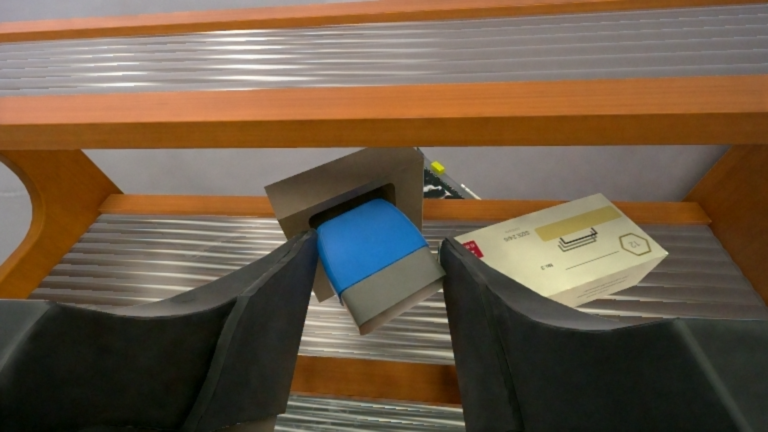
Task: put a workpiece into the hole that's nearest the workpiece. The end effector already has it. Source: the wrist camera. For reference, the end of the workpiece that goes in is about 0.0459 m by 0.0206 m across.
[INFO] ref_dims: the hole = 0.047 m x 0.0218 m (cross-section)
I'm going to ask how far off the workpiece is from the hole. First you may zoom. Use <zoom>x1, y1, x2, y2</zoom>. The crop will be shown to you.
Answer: <zoom>230, 120, 440, 330</zoom>
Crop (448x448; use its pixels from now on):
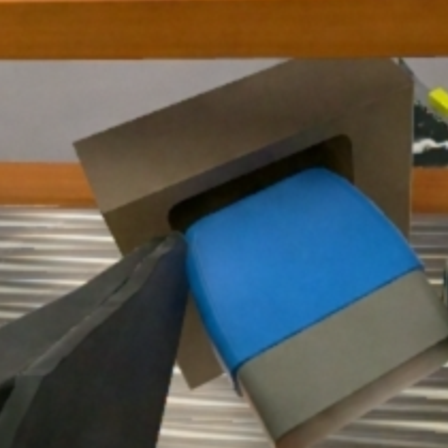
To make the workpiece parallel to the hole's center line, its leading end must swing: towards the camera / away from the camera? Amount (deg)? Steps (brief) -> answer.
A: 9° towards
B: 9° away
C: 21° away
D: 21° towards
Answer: If it were straight, the workpiece would be seen about 50° from end-on
It's seen about 59° from end-on
Its rear end leans 59 - 50 = 9° away from the camera, so its leading end points towards the camera
Final answer: B
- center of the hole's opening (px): (267, 198)
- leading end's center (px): (256, 212)
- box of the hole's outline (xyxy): [162, 129, 354, 266]
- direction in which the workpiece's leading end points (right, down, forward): [-0.51, -0.72, 0.48]
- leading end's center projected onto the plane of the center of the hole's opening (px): (253, 207)
